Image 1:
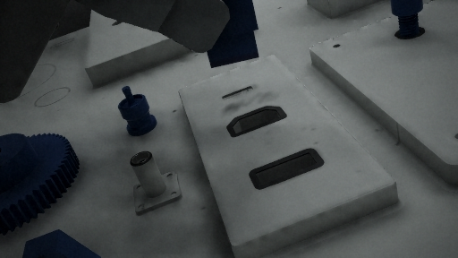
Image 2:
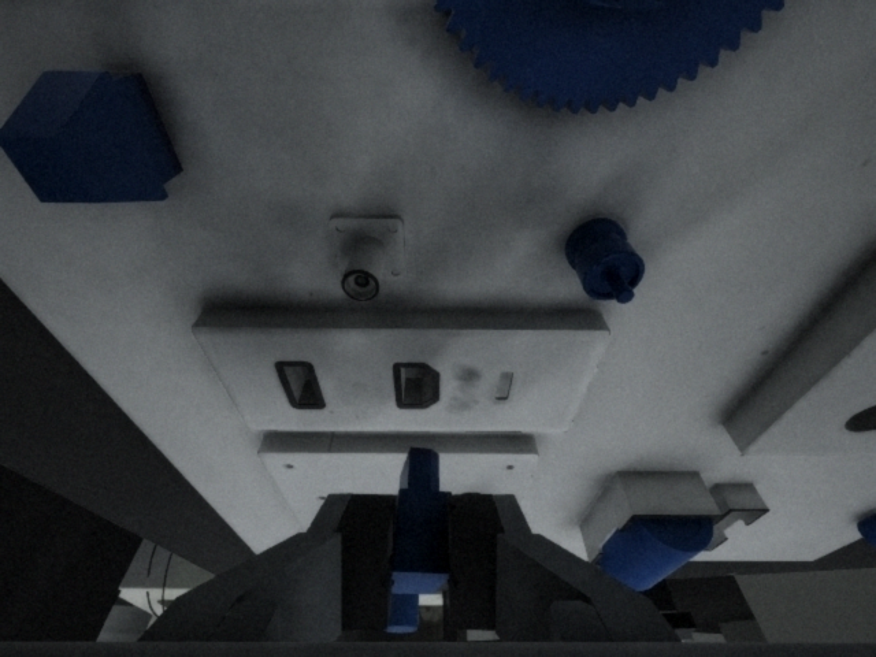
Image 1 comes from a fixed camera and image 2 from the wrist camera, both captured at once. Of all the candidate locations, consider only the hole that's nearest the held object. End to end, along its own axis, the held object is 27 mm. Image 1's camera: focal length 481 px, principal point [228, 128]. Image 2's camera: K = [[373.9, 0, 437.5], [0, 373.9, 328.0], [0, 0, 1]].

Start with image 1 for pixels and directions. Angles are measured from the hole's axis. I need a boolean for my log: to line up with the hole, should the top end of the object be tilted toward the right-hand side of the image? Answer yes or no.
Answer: no

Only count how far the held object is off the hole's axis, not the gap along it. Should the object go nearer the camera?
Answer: Yes

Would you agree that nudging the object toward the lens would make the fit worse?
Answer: No
